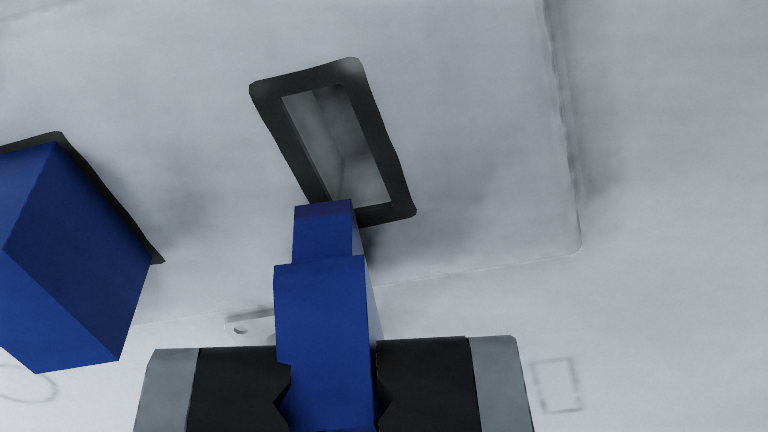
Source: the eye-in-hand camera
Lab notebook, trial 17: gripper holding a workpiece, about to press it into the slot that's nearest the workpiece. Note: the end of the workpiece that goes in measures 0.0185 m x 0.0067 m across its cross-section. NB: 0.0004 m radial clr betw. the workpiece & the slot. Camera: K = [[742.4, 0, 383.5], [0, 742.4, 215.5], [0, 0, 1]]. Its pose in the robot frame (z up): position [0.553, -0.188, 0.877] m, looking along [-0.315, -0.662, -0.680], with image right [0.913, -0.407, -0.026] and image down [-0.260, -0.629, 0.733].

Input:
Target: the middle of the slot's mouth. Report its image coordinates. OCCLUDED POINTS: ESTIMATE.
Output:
[339, 155]
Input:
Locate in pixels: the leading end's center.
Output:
[336, 252]
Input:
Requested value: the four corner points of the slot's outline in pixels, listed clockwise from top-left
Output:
[276, 97], [343, 82], [394, 206], [337, 217]
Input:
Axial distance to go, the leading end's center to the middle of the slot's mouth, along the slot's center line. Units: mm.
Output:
3.3 mm
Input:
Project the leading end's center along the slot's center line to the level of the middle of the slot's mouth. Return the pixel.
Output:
[338, 232]
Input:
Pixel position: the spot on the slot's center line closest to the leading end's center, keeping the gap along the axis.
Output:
[337, 176]
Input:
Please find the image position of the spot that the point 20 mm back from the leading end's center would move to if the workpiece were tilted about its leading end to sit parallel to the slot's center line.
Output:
[323, 396]
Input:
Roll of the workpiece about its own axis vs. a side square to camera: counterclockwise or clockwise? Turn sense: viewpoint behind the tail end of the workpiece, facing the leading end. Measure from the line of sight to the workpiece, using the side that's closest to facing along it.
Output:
Counterclockwise
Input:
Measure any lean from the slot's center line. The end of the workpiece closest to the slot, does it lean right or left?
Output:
It leans left.
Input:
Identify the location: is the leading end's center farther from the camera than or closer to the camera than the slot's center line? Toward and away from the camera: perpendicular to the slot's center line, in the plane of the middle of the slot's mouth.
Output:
Farther
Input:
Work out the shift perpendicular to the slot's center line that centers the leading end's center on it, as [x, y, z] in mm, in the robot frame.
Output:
[6.0, 11.8, 0.0]
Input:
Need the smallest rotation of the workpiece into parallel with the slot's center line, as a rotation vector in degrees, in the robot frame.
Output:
[-2, -3, 0]
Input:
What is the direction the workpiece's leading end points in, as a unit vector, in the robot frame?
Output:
[-0.06, 0.04, -1.00]
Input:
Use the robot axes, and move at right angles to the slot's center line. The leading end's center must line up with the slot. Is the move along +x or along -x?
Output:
+x
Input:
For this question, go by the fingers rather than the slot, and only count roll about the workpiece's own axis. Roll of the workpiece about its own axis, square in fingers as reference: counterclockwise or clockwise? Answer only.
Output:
Counterclockwise
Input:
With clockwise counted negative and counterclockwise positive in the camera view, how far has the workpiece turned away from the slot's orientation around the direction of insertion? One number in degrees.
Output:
-9°
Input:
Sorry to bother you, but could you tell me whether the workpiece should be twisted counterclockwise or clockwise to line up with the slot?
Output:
Counterclockwise
